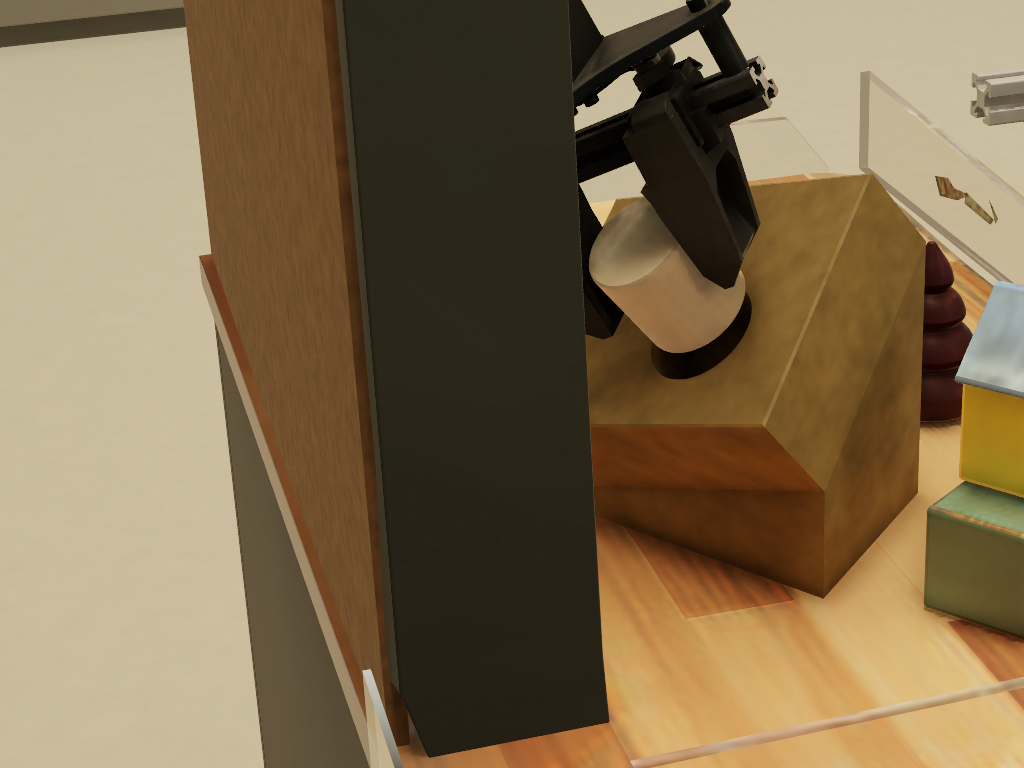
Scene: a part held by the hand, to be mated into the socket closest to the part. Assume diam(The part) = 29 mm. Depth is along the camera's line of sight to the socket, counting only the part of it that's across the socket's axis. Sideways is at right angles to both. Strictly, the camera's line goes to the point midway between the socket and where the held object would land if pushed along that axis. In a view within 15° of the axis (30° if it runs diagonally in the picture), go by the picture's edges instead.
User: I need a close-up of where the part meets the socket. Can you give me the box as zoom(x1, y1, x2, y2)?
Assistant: zoom(560, 130, 830, 400)
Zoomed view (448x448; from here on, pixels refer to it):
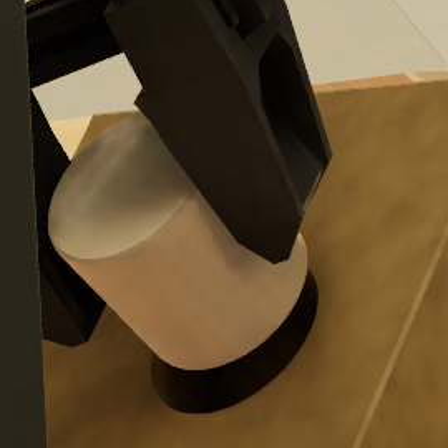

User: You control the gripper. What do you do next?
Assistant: Swing the part's tail end 2° away from the camera, pivoting on its leading end. Shift the part 4 mm left and 3 mm towards the camera. Then guide it straight in.

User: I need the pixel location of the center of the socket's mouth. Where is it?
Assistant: (233, 332)

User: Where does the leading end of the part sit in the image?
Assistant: (230, 295)

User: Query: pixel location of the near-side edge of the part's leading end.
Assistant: (271, 339)

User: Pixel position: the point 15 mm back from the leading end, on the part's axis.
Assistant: (178, 239)

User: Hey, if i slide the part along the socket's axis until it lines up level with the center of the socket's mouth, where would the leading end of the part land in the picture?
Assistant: (242, 308)

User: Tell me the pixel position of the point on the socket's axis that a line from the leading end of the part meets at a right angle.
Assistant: (221, 319)

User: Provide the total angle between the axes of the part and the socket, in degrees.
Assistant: 2
